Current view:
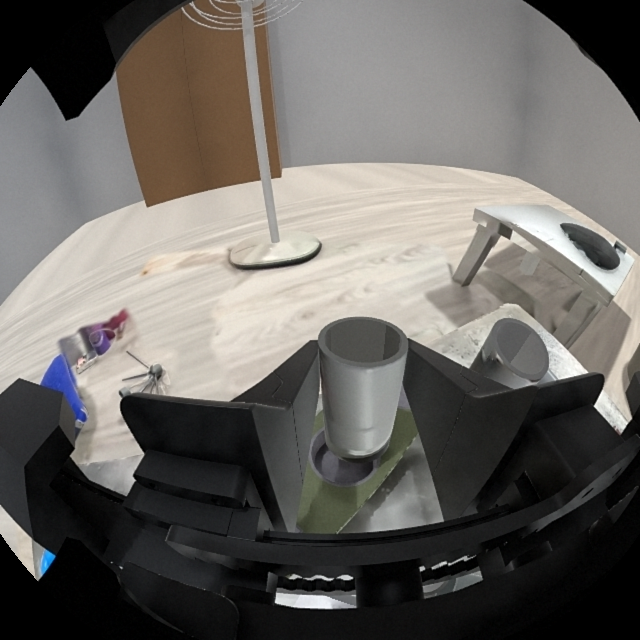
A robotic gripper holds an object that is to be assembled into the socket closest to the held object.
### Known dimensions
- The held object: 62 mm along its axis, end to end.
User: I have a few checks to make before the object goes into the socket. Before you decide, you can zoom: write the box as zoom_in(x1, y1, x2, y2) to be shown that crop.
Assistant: zoom_in(240, 280, 500, 540)
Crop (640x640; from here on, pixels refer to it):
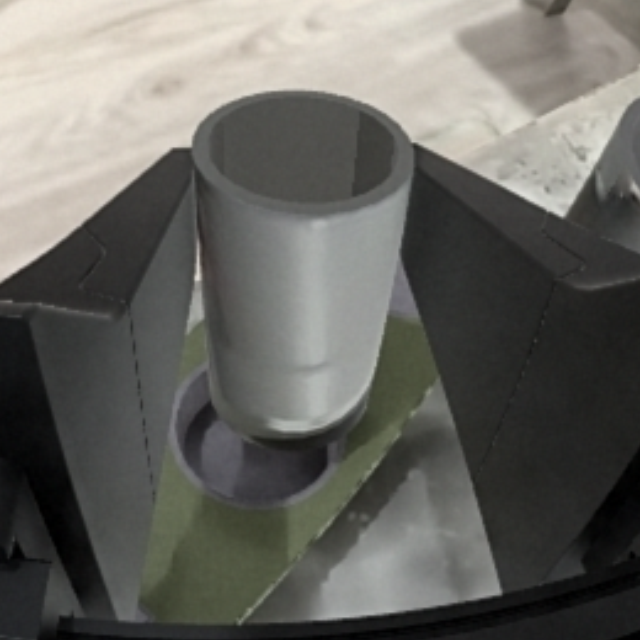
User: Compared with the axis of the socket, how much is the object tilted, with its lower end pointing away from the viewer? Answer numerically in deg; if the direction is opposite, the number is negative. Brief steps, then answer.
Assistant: If it were straight, the object would be seen about 22° from end-on
It's seen about 35° from end-on
Its back end leans 35 - 22 = 13° away from the viewer, so its lower end points toward the viewer
So: -13
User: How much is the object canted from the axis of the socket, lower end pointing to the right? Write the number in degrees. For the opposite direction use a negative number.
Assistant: 2
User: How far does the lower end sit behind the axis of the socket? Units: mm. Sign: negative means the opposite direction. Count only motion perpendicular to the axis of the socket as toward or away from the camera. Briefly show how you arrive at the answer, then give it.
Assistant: Lower end at (288, 385), socket at (257, 426)
Gap along the axis ≈ 7.7 mm
Pushed straight in, it lands at (286, 398)
Its miss has a component of 30.2 px away from the viewer
Scale that way ≈ 4.14 px/mm
Offset = 30.2 / 4.14 = 7.3 mm
So: 7.3
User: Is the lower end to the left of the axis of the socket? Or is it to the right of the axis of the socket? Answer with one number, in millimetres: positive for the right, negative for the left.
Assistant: 5.8
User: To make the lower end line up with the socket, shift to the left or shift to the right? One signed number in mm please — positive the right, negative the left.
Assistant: -5.8
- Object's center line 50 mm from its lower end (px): (299, 207)
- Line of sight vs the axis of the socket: 18°
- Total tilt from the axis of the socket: 13°
